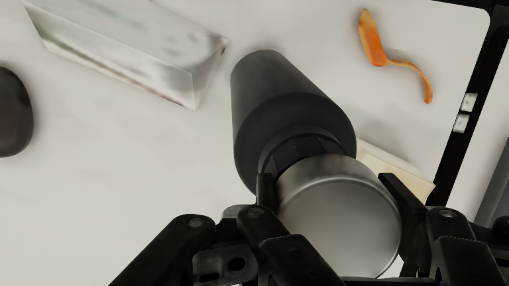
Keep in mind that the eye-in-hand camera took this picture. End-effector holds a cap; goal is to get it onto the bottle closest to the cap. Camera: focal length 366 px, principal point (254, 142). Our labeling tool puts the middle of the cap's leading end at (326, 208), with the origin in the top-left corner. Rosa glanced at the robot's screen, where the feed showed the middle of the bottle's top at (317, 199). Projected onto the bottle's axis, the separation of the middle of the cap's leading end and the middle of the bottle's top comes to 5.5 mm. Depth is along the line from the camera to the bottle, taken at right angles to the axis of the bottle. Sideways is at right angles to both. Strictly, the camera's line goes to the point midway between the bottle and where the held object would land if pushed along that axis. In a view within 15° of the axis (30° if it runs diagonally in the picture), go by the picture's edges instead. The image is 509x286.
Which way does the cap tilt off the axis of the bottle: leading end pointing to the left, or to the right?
Right
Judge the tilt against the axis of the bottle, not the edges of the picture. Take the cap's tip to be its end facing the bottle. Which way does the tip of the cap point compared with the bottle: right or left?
Right
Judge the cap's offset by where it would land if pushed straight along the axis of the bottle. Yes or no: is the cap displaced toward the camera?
No
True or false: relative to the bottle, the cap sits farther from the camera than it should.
True
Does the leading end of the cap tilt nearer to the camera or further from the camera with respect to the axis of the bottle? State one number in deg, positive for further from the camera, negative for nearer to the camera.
6
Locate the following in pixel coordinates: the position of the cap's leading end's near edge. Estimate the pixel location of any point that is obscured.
(303, 158)
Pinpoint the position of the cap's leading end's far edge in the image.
(348, 254)
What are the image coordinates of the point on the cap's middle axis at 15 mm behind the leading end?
(332, 225)
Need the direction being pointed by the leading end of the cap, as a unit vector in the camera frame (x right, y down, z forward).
[0.03, -0.29, 0.96]
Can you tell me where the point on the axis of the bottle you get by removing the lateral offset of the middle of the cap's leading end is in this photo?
(320, 205)
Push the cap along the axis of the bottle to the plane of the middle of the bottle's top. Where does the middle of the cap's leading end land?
(323, 201)
